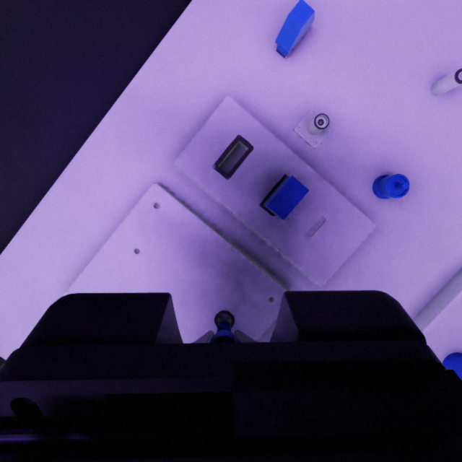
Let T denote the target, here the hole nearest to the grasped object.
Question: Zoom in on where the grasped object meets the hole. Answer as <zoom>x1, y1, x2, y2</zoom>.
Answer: <zoom>190, 280, 290, 380</zoom>
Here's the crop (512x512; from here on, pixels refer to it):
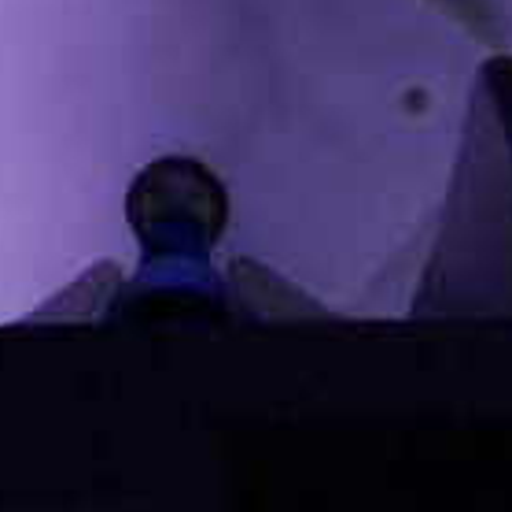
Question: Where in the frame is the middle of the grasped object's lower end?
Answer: (174, 239)
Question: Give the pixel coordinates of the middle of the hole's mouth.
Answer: (176, 207)
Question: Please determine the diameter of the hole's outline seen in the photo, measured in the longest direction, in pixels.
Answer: 72 px
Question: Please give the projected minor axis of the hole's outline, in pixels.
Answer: 69 px
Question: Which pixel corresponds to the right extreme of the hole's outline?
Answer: (213, 209)
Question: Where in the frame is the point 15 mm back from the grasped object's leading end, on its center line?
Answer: (174, 292)
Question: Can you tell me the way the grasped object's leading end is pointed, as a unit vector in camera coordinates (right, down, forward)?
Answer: [-0.03, -0.05, 1.00]
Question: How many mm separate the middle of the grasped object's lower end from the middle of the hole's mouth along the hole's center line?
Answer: 3 mm
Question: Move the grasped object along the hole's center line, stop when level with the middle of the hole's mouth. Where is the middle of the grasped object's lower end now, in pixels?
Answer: (174, 229)
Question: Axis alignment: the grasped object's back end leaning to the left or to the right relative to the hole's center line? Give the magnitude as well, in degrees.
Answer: Right, 1.3 degrees
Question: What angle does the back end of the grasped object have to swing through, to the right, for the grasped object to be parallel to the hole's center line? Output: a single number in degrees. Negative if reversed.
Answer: -1.3
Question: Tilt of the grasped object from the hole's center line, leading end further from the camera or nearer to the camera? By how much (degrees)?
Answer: Further, 4.1 degrees
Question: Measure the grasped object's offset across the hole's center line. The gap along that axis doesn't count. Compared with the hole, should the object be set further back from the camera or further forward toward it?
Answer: Further forward
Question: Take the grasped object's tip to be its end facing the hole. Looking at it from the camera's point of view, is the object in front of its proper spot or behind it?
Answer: behind
